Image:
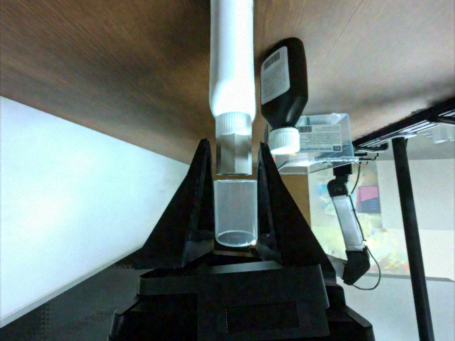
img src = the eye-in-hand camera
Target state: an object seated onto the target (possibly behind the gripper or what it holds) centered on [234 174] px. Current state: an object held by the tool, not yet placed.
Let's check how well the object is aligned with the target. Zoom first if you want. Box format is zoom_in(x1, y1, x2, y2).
zoom_in(190, 140, 310, 260)
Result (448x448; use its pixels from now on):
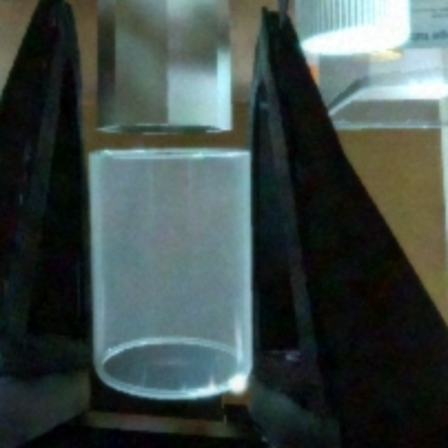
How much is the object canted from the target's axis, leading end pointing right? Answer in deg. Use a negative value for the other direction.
-0.6
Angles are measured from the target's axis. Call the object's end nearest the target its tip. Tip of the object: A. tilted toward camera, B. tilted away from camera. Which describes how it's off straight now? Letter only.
A
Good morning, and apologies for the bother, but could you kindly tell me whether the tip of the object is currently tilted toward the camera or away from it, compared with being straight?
Toward
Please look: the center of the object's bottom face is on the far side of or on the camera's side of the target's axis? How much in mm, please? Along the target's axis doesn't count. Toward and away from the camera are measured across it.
Can't tell exactly from this view: somewhere between 1.0 mm to the camera's side and 22.0 mm to the far side. A closer look or another angle would help.
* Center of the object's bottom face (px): (169, 150)
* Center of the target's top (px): (164, 129)
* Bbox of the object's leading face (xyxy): [89, 148, 249, 153]
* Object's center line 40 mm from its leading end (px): (172, 358)
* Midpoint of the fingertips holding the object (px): (166, 18)
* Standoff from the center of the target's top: 4.0 mm
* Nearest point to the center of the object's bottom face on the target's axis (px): (164, 150)
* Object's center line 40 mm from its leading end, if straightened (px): (170, 363)
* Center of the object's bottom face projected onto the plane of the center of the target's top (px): (168, 130)
